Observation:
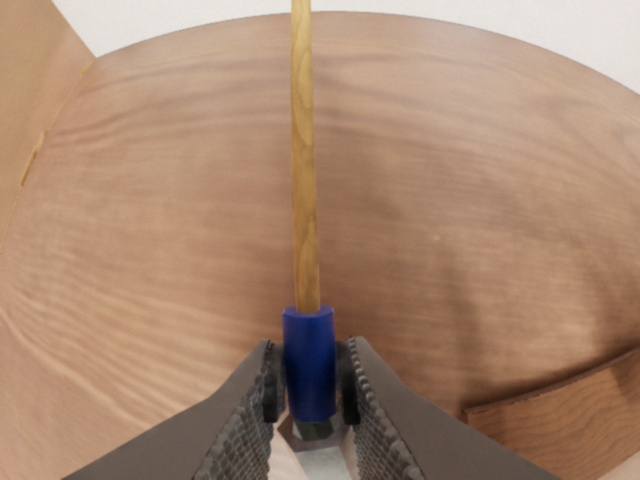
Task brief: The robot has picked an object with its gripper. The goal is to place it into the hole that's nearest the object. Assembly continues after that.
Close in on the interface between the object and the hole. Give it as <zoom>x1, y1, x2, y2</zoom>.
<zoom>170, 240, 410, 480</zoom>
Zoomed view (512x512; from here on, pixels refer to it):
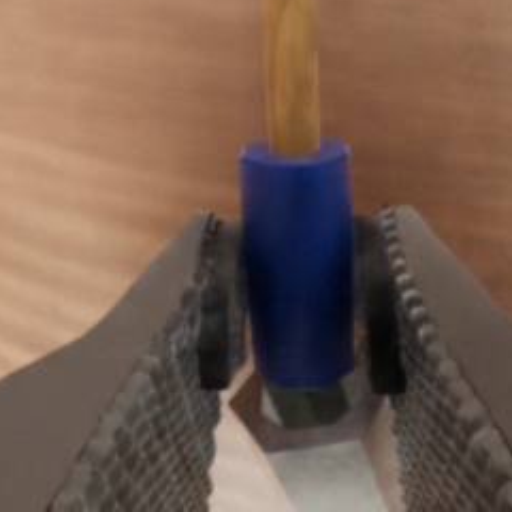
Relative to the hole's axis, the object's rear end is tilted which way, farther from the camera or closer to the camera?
Farther
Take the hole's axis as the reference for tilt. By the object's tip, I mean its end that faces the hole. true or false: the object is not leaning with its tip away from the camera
true
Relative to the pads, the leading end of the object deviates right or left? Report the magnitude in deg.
1 degree right
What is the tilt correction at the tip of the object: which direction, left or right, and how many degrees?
Right, 14°
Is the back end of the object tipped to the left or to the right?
right
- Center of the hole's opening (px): (311, 390)
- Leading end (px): (304, 363)
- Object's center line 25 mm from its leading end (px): (297, 222)
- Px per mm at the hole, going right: 6.2
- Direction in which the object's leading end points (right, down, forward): [0.03, 1.00, 0.03]
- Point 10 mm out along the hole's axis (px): (295, 349)
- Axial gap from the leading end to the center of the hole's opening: 6.3 mm
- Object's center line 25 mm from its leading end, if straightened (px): (259, 239)
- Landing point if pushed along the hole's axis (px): (314, 389)
